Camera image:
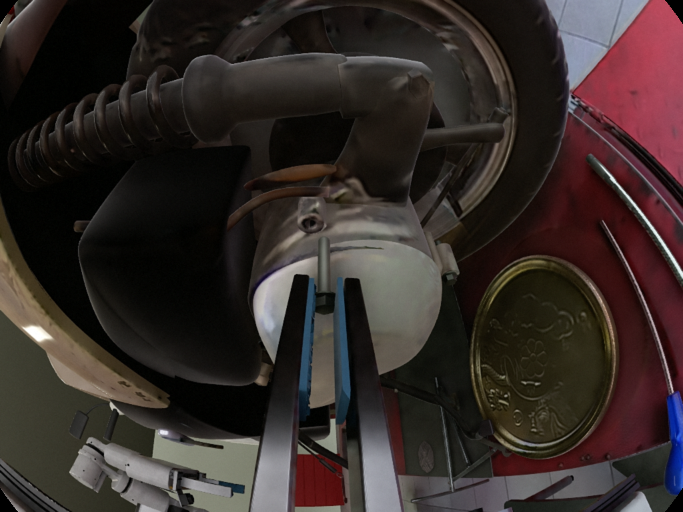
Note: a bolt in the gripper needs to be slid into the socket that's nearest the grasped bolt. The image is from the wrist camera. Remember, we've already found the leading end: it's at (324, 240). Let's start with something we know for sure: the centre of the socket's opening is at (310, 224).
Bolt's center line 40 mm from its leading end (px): (324, 310)
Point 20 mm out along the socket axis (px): (309, 252)
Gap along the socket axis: 15.6 mm
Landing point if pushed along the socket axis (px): (323, 219)
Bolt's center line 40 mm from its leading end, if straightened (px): (325, 310)
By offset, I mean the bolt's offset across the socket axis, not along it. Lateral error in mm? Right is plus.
7.1 mm
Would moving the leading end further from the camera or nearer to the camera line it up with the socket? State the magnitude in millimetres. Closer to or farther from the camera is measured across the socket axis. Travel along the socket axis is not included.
Further, 4.4 mm
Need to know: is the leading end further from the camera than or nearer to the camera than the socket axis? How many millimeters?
Nearer, 4.4 mm
